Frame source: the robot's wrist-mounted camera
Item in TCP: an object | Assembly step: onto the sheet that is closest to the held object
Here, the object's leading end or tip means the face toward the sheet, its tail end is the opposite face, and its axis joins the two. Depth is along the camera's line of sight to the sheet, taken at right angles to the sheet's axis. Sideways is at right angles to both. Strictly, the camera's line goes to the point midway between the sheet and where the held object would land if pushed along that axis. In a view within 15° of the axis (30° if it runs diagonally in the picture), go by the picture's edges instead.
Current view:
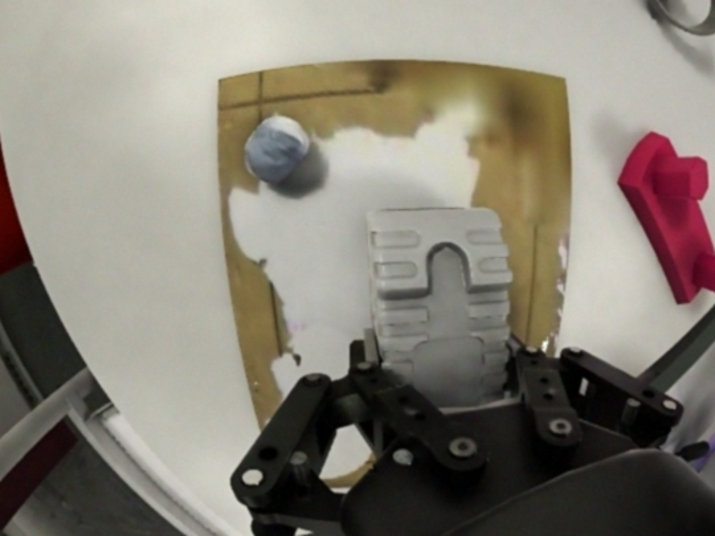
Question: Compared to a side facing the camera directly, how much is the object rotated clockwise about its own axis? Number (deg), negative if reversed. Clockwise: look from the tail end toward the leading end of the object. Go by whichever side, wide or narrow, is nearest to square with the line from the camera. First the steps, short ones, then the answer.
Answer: Across its leading end, its midline runs from (373, 338) to (468, 331)
Square to the camera, that would run from (377, 355) to (466, 313)
So it's rolled about 23° clockwise
=> 23
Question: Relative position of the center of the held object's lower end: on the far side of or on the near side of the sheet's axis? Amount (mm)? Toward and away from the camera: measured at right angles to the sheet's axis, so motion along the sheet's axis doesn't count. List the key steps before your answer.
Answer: Leading end at (422, 335), sheet at (410, 314)
Gap along the axis ≈ 10.0 mm
Pushed straight on, it lands at (419, 328)
Its miss has a component of 16.4 px to the far side
Scale that way ≈ 1.57 px/mm
Offset = 16.4 / 1.57 = 10.4 mm
=> Far side, 10.4 mm
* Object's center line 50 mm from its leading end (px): (443, 381)
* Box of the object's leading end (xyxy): [366, 207, 471, 434]
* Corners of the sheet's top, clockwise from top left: (216, 73), (566, 77), (529, 464), (276, 488)
